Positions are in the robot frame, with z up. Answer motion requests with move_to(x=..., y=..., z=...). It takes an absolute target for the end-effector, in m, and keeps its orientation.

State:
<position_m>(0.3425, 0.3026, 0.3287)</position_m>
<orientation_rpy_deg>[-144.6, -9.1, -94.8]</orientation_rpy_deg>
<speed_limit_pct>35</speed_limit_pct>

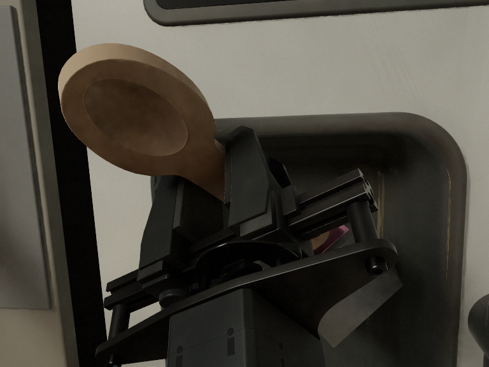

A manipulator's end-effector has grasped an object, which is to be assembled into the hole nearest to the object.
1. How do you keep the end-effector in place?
move_to(x=0.3425, y=0.3026, z=0.3287)
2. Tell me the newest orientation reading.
[-144.6, -9.1, -94.8]
